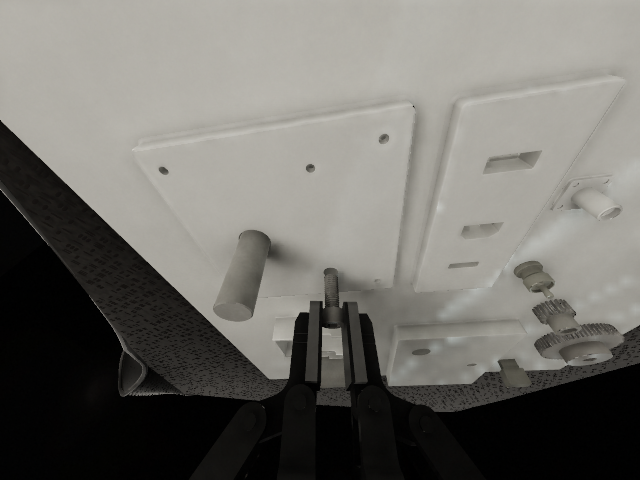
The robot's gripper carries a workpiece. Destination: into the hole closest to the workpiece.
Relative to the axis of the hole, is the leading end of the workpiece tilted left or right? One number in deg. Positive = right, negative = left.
-0.2
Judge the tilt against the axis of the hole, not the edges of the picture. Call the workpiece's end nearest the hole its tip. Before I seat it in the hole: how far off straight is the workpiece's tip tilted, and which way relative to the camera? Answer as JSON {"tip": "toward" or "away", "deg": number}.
{"tip": "toward", "deg": 9.5}
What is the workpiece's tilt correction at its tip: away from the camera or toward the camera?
The tip needs 9.5° away from the camera.
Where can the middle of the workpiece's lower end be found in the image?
[331, 277]
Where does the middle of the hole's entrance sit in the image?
[330, 272]
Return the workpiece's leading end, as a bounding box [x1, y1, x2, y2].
[324, 273, 337, 280]
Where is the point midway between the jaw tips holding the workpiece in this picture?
[332, 320]
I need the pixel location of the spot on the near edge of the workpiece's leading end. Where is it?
[330, 273]
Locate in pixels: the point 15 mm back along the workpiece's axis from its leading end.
[331, 301]
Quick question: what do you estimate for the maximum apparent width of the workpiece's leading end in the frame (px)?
14 px
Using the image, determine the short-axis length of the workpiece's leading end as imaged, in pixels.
6 px
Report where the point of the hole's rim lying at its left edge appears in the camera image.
[323, 272]
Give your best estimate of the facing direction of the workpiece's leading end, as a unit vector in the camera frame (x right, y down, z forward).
[0.00, -0.80, 0.60]
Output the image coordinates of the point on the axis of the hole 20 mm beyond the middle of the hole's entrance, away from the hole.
[331, 300]
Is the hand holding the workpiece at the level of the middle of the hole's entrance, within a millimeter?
no
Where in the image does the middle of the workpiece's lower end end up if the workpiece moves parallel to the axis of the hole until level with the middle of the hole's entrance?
[330, 270]
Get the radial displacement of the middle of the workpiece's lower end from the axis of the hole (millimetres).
2 mm
